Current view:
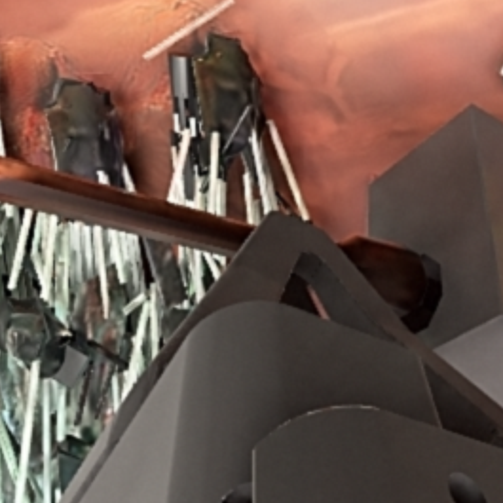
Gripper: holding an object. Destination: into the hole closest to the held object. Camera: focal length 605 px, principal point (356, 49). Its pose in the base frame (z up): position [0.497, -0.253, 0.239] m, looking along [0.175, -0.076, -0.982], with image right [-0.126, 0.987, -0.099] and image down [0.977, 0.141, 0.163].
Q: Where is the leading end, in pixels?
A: (412, 285)
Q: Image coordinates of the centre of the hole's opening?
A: (415, 294)
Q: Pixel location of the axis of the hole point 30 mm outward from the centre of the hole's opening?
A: (316, 251)
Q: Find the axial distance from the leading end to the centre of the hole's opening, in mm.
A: 1.4 mm
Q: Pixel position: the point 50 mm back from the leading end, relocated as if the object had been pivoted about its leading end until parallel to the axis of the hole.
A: (238, 208)
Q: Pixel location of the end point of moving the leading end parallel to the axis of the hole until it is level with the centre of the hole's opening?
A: (416, 286)
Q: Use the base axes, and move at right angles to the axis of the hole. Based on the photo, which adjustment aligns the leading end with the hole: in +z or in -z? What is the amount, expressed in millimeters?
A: +z, 1.3 mm
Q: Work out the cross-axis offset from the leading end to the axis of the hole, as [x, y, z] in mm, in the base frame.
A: [1.4, -0.2, 1.3]
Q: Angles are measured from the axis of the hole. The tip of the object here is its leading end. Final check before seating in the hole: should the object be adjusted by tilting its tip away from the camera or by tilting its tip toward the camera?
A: It should be adjusted by tilting its tip 3° toward the camera.
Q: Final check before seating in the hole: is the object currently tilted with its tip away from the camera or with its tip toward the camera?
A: It is tilted with its tip 3° away from the camera.
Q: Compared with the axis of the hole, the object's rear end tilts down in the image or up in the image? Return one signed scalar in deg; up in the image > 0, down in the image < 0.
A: -7
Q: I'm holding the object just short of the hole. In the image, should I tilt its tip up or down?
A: Down
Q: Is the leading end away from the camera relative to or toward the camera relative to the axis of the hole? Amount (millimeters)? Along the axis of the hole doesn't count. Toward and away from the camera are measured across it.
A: away, 0.5 mm
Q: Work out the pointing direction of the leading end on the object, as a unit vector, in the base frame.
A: [0.34, 0.82, -0.46]
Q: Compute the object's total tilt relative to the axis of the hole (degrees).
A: 8°
